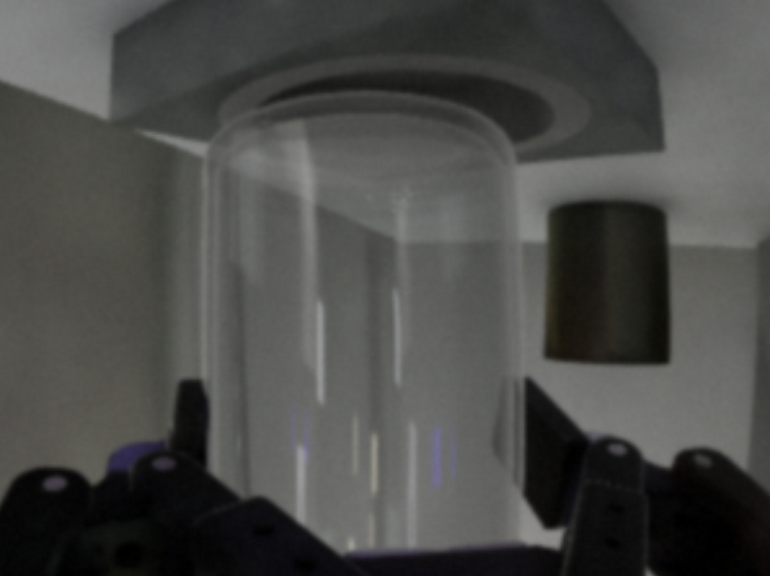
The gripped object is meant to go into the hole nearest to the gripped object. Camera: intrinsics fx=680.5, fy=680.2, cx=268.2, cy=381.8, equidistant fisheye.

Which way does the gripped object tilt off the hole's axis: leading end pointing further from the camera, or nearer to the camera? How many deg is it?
Further, 4°
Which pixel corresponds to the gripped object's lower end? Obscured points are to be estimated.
(358, 141)
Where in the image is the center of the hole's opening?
(404, 121)
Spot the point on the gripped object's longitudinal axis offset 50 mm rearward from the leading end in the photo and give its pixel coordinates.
(363, 347)
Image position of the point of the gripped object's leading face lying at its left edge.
(219, 148)
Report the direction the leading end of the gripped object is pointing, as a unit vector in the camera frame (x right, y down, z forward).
[-0.01, -1.00, -0.03]
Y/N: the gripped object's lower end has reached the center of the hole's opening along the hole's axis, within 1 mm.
No
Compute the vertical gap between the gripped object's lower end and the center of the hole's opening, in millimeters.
6.6 mm
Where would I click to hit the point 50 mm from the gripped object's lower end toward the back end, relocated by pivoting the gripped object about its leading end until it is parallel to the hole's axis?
(360, 347)
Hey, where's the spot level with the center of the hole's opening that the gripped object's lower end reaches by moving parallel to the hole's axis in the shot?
(357, 115)
